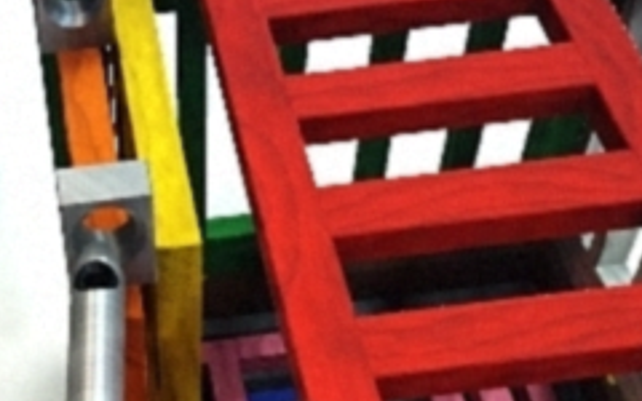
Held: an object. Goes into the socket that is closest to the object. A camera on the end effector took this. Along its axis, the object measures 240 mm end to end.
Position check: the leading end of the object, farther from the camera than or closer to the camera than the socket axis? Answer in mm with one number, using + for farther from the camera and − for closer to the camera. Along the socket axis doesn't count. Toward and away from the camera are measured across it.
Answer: 1.5
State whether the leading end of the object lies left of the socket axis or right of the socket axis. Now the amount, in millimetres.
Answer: 1.9 mm left
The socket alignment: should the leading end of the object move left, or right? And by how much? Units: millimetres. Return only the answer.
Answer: 1.9 mm right
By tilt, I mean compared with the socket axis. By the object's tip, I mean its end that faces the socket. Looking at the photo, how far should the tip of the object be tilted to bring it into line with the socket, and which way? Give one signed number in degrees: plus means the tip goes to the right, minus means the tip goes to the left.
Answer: -6°
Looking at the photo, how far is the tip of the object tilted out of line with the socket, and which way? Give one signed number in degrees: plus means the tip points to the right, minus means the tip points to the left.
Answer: 6°
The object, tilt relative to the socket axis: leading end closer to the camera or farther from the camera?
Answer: farther
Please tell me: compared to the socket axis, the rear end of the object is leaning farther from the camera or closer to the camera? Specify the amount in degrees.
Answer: 3° closer
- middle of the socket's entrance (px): (109,236)
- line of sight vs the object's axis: 38°
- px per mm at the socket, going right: 6.6
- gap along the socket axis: 1.3 mm
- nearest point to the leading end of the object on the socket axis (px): (110,242)
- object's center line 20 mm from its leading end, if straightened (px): (111,347)
